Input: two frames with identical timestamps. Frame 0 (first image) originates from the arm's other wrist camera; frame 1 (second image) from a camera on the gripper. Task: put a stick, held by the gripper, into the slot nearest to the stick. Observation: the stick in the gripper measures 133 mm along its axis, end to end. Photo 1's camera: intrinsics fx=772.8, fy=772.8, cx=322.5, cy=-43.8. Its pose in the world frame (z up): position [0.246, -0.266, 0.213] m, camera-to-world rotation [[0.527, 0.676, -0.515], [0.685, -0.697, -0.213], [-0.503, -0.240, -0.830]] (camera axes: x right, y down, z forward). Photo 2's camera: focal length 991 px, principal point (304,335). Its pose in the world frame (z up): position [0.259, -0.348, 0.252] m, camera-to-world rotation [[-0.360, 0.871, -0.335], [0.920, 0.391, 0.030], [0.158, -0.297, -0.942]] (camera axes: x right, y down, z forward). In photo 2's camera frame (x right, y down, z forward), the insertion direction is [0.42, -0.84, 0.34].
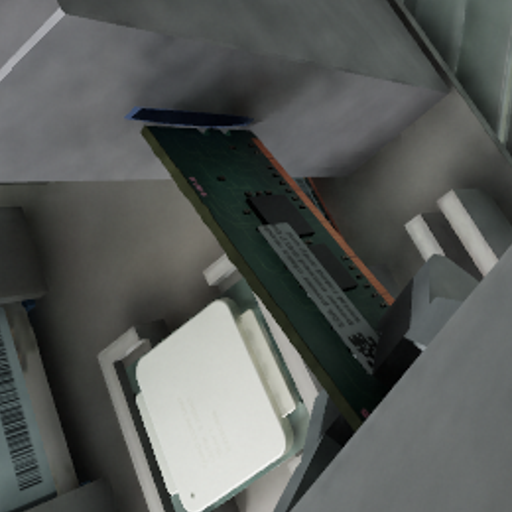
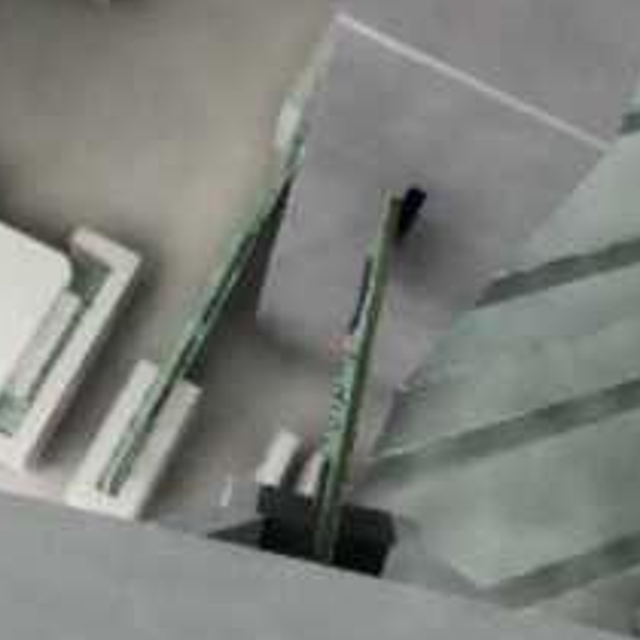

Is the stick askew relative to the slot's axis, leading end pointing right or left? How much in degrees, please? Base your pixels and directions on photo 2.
left, 13°
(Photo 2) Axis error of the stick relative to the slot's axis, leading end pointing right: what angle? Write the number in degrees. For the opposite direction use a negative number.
-13
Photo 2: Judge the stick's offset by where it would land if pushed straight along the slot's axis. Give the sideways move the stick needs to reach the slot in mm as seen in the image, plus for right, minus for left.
+2.1 mm
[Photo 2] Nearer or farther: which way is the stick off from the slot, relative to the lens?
Farther
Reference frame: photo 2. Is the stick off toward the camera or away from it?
away
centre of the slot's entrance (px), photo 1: (194,119)
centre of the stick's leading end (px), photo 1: (200,130)
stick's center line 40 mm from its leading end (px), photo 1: (330,296)
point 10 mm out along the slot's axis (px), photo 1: (216,164)
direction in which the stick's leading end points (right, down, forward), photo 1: [-0.62, -0.55, 0.56]
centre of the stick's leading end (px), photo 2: (379,235)
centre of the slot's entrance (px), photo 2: (396,229)
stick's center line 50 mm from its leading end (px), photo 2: (323,509)
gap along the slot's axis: 1.0 mm
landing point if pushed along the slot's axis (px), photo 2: (382,231)
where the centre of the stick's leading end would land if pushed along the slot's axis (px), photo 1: (198,126)
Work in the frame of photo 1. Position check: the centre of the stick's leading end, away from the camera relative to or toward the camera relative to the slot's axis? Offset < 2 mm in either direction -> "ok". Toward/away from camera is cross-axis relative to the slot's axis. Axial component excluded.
away
